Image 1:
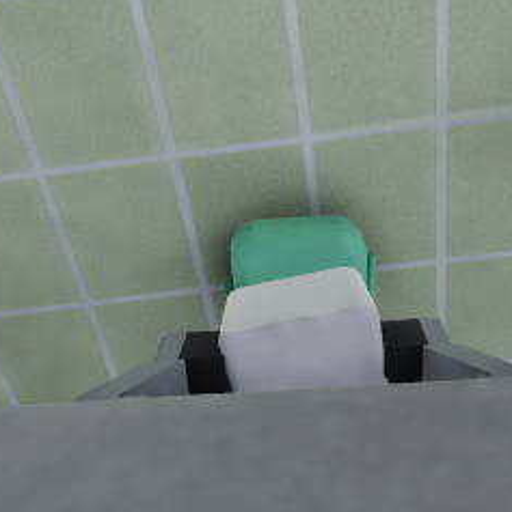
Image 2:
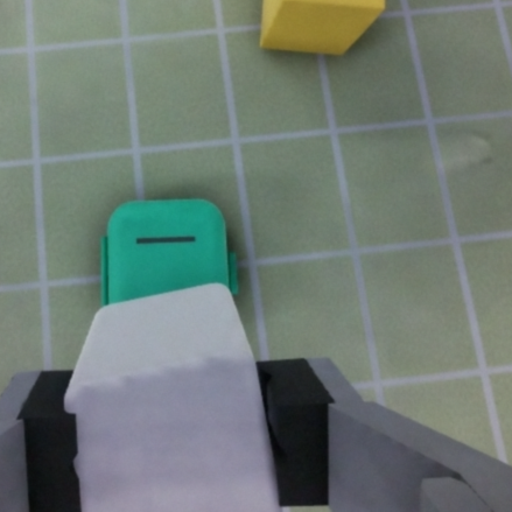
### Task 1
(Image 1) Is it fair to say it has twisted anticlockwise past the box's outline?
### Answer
Yes

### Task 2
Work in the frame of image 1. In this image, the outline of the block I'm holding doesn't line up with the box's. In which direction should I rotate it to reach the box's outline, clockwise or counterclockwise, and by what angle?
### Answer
Clockwise, 8.6°.

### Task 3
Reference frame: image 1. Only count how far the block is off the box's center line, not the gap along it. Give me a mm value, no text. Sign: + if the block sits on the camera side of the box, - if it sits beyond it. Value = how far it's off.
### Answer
16

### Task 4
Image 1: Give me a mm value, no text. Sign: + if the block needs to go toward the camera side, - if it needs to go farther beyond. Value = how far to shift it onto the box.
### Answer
-16

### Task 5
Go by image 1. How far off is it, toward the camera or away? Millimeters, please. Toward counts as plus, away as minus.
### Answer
+16 mm

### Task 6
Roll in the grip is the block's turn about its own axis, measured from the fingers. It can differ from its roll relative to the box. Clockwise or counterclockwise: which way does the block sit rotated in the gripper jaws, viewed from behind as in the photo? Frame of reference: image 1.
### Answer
Counterclockwise

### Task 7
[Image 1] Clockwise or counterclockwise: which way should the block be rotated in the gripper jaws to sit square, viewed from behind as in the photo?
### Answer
Clockwise

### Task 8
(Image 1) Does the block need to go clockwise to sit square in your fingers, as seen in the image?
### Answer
Yes

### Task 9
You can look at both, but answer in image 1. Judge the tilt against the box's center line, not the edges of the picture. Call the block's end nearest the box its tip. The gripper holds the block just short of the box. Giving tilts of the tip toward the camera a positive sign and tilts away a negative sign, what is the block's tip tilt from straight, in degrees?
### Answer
-11.3°
